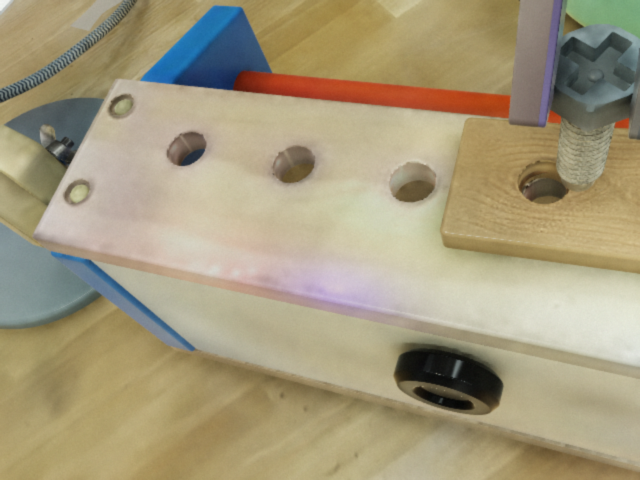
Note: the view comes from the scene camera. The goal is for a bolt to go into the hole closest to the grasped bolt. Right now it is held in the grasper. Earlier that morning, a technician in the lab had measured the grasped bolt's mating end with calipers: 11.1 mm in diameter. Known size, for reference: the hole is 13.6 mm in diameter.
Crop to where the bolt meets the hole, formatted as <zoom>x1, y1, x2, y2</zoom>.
<zoom>390, 10, 640, 260</zoom>
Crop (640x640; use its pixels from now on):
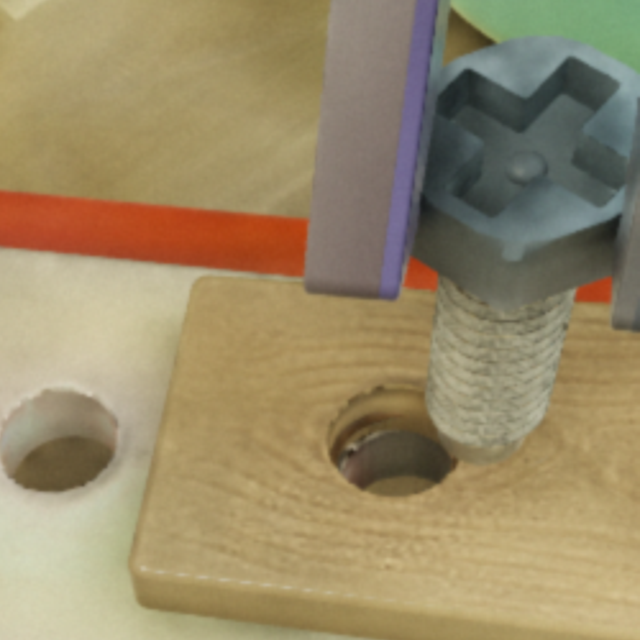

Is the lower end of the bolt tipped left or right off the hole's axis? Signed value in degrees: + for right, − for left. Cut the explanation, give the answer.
-1

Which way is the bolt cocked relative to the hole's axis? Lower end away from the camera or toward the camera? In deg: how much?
Away, 6 deg

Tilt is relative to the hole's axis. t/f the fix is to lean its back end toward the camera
false

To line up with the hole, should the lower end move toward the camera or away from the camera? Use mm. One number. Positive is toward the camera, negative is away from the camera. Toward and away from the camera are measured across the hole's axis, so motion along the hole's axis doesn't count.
-3.7

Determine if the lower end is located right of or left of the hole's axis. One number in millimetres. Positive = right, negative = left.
8.4

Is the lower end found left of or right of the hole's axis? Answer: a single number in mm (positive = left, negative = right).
-8.4
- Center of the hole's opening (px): [394, 439]
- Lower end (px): [481, 430]
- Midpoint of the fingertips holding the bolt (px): [513, 250]
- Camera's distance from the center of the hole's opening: 20.5 cm
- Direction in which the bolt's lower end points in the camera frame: [0.25, 0.36, 0.90]
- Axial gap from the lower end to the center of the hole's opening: 8.3 mm
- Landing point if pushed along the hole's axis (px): [476, 473]
